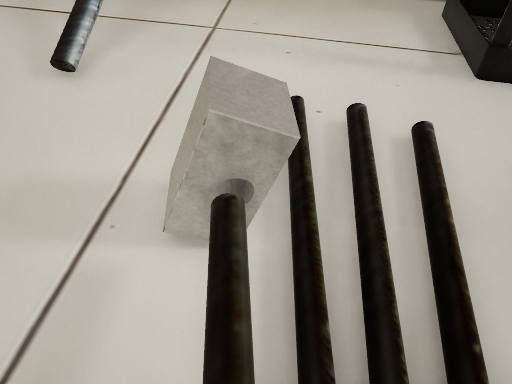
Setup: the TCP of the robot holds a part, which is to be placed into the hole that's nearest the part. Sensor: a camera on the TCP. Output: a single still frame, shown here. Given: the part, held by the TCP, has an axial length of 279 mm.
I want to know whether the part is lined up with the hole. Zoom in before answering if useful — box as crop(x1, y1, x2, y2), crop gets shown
crop(110, 100, 320, 310)
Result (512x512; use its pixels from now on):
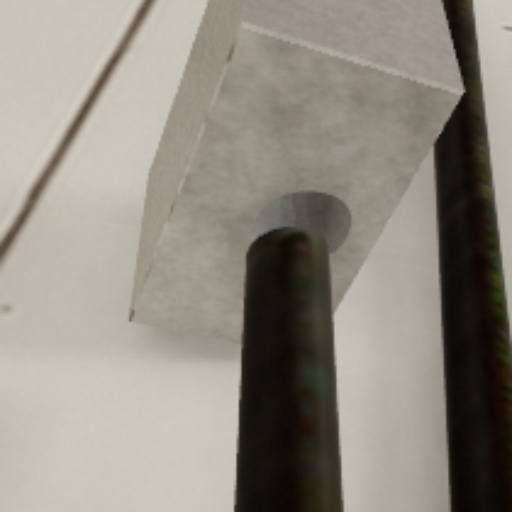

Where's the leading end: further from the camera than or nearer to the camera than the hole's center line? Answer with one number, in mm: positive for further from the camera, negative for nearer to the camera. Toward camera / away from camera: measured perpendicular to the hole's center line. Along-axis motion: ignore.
-5.6

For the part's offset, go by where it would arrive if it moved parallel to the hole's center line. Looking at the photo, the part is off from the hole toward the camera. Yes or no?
Yes

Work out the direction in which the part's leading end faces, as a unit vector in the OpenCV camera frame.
[-0.06, -0.62, 0.78]

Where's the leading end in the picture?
(289,259)

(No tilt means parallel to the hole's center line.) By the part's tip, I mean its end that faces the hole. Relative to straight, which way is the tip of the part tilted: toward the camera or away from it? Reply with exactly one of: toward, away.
away

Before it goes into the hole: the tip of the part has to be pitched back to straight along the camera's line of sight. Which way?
Toward the lens

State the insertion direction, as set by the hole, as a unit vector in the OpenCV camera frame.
[-0.07, -0.69, 0.72]

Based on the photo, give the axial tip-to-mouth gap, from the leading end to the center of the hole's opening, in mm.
15.7

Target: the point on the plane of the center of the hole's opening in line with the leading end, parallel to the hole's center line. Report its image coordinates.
(287,208)

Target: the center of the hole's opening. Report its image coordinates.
(304,226)

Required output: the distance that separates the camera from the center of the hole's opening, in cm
21.9 cm

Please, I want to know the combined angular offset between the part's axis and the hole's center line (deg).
5.4
